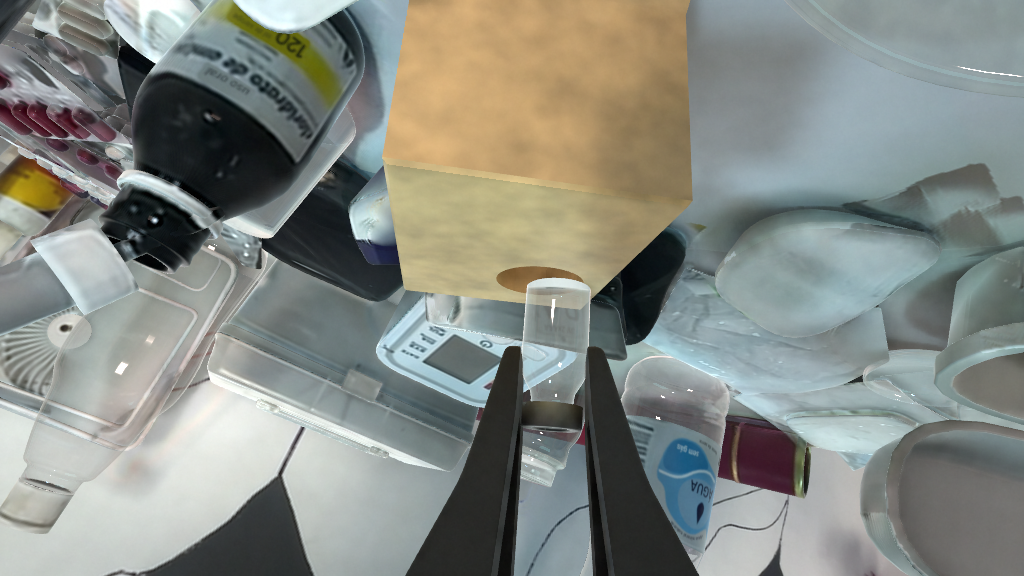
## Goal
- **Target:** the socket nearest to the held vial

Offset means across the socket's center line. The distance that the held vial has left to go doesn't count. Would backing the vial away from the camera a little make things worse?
Yes
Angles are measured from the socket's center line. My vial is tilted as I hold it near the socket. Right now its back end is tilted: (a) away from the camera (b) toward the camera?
b
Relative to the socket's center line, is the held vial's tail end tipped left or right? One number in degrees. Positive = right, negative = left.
0
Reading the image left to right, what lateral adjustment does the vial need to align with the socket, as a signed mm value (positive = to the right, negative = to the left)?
-4.8 mm
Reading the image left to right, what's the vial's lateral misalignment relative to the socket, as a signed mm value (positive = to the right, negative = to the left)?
+4.8 mm
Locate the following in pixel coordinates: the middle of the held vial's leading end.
(558, 289)
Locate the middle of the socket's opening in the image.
(539, 281)
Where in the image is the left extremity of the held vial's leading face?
(526, 287)
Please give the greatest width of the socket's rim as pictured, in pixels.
88
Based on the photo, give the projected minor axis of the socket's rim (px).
28
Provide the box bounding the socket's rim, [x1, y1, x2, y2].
[496, 266, 583, 295]
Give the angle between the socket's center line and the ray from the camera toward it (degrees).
71
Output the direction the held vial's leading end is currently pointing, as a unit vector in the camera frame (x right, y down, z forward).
[0.08, -0.94, 0.34]
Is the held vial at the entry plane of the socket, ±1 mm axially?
Yes
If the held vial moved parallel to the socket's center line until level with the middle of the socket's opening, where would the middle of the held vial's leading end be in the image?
(558, 287)
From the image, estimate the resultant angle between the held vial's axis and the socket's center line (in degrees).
2
